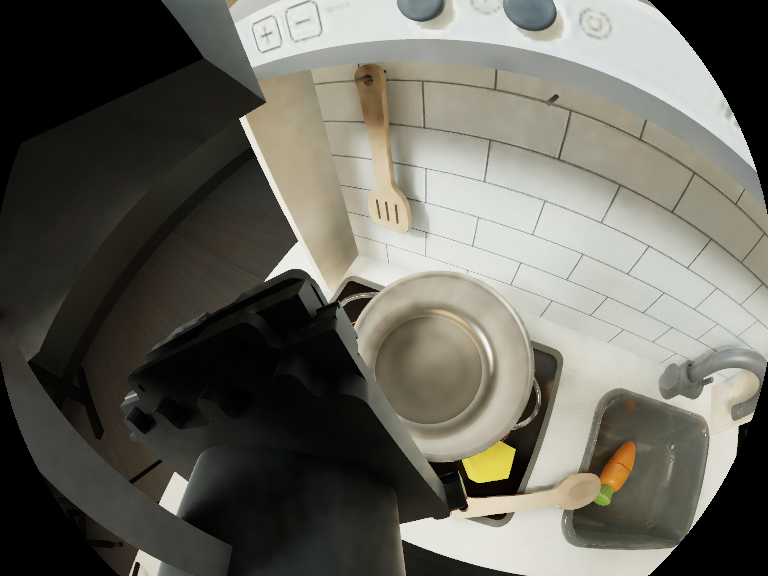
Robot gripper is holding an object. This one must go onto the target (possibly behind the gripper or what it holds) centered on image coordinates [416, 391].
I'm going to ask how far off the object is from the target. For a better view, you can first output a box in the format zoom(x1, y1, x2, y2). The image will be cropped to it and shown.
zoom(160, 126, 610, 576)
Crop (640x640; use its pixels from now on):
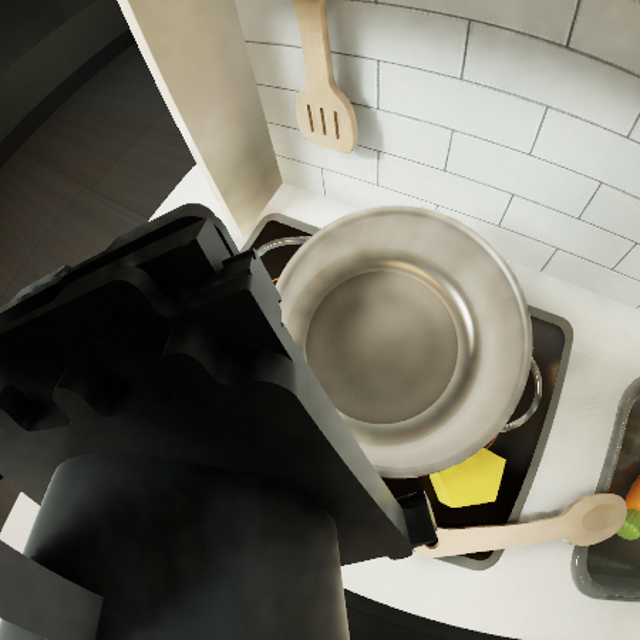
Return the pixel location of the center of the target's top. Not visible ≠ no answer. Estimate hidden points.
(365, 377)
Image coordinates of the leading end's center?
(384, 346)
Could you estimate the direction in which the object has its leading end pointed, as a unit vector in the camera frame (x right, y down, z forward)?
[-0.04, 0.37, 0.93]
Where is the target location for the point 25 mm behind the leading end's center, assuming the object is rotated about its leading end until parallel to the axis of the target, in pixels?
(386, 331)
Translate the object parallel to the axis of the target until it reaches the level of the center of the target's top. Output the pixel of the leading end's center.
(381, 369)
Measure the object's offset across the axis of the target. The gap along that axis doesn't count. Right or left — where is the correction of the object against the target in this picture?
Left
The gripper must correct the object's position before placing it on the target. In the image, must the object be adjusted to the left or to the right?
To the left
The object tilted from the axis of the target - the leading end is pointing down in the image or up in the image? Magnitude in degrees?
13° up
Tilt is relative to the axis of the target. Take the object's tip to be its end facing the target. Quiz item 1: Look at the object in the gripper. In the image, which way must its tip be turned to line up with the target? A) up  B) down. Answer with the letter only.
B
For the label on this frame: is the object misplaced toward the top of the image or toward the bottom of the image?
Top
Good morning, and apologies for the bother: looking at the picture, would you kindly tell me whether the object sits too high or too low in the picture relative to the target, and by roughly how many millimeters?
Too high, by 4.6 mm
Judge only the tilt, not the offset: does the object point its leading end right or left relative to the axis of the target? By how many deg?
9° left
